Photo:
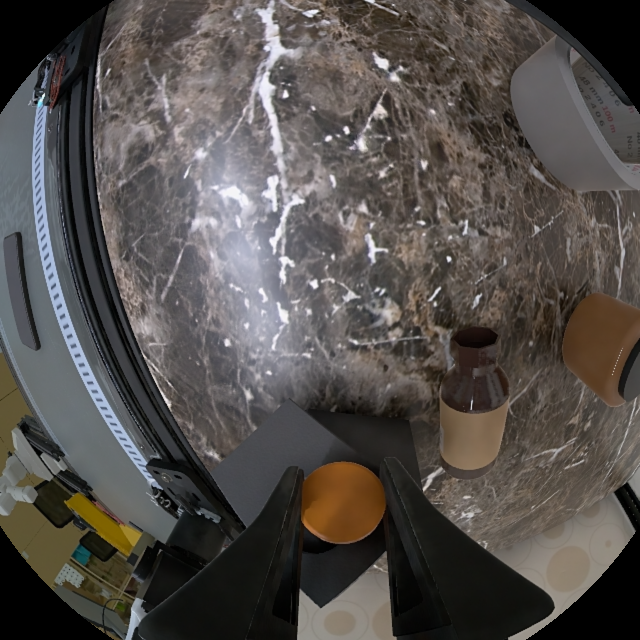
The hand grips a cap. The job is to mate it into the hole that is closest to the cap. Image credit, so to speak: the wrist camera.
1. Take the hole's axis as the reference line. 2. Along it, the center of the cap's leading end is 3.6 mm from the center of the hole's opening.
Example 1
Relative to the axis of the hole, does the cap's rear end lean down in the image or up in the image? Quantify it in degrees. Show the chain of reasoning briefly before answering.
Leading end at x=342, y=506
10 mm back along its center line: x=341, y=501
If it were straight, that would be at x=336, y=503
The difference has a component of 3.5 px up in the image
At about 2.5 px/mm, that's 3.5 / 2.5 = 1.4 mm
Its rear end leans asin(1.4 / 10) = 8° that way, so its leading end points down in the image
Answer: Up, 8°
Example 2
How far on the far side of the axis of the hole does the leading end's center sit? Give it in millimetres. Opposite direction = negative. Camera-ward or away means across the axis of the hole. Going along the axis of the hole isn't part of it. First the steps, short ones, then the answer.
Leading end at x=342, y=506, hole at x=310, y=514
Gap along the axis ≈ 3.6 mm
Pushed straight in, it lands at x=344, y=507
Its miss has a component of 29.2 px towards the camera
Scale that way ≈ 2.23 px/mm
Offset = 29.2 / 2.23 = 13.1 mm
Answer: -13.1
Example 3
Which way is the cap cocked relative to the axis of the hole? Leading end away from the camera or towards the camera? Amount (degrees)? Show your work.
Leading end at x=342, y=506
10 mm back along its center line: x=341, y=501
If it were straight, that would be at x=336, y=503
The difference has a component of 3.9 px towards the camera
At about 2.54 px/mm, that's 3.9 / 2.54 = 1.5 mm
Its rear end leans asin(1.5 / 10) = 9° that way, so its leading end points away from the camera
Answer: Away, 9°
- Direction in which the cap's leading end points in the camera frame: [0.11, 0.79, 0.61]
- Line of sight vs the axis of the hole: 21°
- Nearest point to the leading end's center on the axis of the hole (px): x=307, y=514
